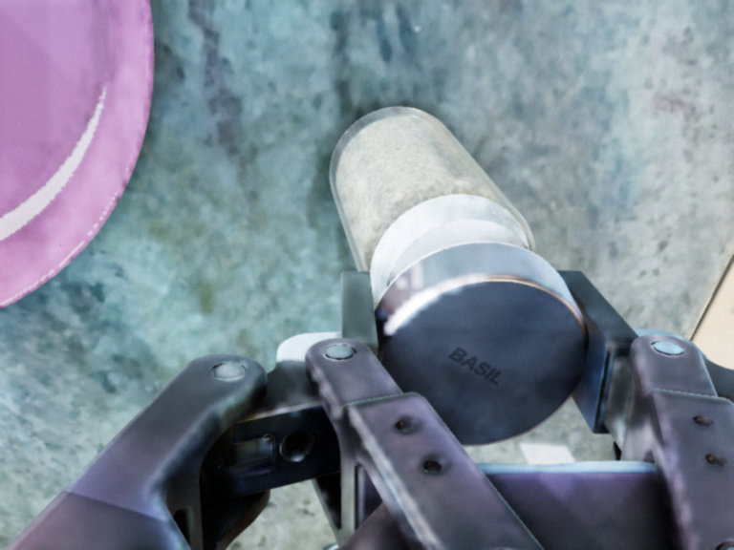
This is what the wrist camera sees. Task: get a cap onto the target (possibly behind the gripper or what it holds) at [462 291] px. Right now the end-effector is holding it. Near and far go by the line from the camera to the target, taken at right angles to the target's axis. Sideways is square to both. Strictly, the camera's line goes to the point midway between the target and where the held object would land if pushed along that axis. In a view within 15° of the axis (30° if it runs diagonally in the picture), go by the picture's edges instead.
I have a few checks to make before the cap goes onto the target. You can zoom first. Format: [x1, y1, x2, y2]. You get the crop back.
[310, 150, 640, 480]
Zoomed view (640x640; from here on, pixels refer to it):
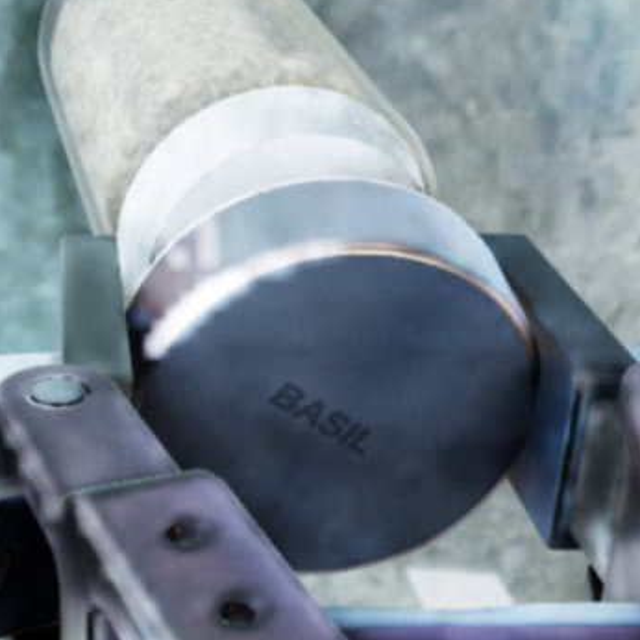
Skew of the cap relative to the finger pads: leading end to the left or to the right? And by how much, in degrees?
3 deg left
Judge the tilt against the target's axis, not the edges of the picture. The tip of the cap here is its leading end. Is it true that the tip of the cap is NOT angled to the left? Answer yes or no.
yes
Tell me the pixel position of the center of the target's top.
[296, 274]
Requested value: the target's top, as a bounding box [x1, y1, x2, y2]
[134, 126, 451, 406]
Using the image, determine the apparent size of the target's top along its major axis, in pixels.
328
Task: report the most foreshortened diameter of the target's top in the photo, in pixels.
268
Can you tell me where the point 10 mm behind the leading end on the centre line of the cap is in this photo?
[332, 400]
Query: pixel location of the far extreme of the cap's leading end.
[381, 477]
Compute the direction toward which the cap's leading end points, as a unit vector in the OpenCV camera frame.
[-0.09, -0.51, 0.85]
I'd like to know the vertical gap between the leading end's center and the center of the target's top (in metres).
0.015
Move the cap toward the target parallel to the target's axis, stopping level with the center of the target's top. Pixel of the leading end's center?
[277, 280]
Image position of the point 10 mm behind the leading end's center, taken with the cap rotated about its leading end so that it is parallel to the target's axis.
[338, 398]
